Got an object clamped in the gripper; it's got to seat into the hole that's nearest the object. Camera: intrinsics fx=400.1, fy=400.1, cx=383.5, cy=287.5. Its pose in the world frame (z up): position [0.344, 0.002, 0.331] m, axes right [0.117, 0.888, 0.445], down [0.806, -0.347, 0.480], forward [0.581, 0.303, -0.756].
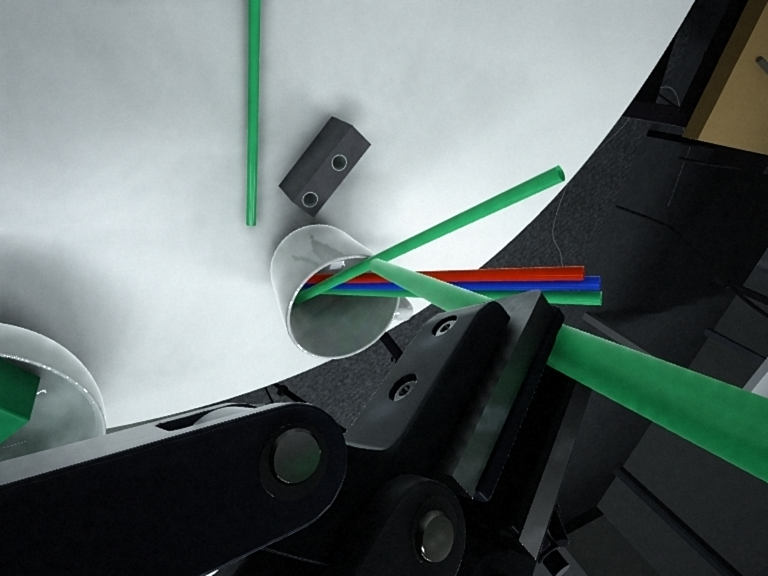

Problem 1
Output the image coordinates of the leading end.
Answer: (376, 265)
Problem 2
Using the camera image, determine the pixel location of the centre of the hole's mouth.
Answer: (310, 199)
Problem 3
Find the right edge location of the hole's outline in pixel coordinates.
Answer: (317, 198)
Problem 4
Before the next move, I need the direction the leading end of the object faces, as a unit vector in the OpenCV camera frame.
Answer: [-0.24, -0.15, 0.96]
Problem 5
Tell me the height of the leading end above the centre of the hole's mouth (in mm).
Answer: 113 mm
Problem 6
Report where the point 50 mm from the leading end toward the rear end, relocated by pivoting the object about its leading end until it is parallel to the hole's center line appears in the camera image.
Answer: (423, 313)
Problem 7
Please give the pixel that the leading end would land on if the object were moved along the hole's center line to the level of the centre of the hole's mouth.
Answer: (312, 201)
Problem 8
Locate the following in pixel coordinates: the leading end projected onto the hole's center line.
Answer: (373, 264)
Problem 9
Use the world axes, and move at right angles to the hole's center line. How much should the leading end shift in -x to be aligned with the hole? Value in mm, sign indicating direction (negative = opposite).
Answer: 1
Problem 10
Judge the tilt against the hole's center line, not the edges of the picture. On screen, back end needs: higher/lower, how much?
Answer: Lower, 23°
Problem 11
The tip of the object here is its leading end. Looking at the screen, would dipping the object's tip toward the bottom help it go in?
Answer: No
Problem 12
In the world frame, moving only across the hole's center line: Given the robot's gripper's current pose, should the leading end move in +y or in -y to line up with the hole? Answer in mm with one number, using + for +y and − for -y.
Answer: -2
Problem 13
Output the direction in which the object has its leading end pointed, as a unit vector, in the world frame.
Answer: [0.41, 0.13, -0.90]
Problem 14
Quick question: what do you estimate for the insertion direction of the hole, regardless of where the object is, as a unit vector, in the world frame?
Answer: [0.00, 0.00, -1.00]
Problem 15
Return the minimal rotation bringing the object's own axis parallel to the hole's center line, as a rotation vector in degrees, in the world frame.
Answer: [-8, 24, 0]
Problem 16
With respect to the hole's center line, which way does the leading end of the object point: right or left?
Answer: Right
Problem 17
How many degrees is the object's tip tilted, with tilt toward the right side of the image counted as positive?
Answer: 11°
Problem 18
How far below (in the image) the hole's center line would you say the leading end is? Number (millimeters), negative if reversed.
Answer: 1
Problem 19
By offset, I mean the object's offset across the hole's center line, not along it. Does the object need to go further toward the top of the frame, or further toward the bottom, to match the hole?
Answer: Further toward the top
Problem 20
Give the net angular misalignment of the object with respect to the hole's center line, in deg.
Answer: 25 deg
